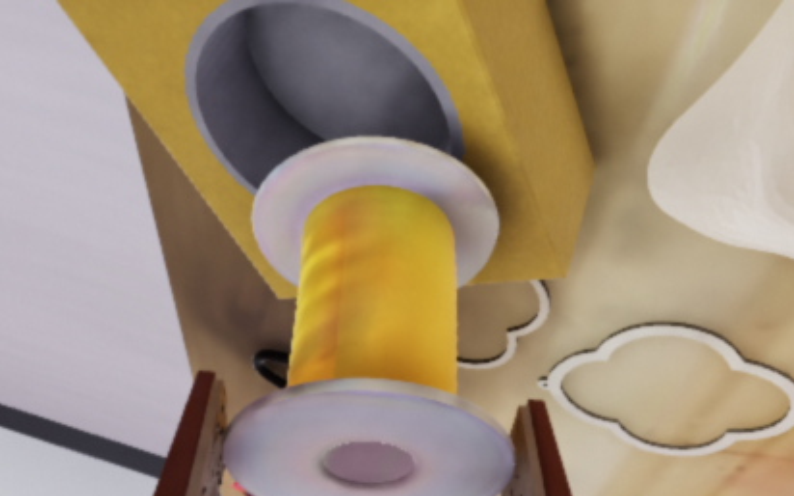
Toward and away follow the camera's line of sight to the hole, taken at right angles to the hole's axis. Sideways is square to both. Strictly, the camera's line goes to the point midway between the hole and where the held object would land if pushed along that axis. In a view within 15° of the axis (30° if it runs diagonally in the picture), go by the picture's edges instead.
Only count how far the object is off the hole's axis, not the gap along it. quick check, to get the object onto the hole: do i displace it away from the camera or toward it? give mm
toward the camera, 5.6 mm
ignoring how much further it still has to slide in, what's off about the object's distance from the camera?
it's too far
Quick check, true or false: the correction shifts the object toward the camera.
True
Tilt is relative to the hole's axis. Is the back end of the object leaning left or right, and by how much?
Right, 15°
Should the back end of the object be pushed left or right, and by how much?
Left, 15°
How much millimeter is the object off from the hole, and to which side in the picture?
22.6 mm to the right
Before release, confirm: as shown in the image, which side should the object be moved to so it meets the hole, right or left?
Left
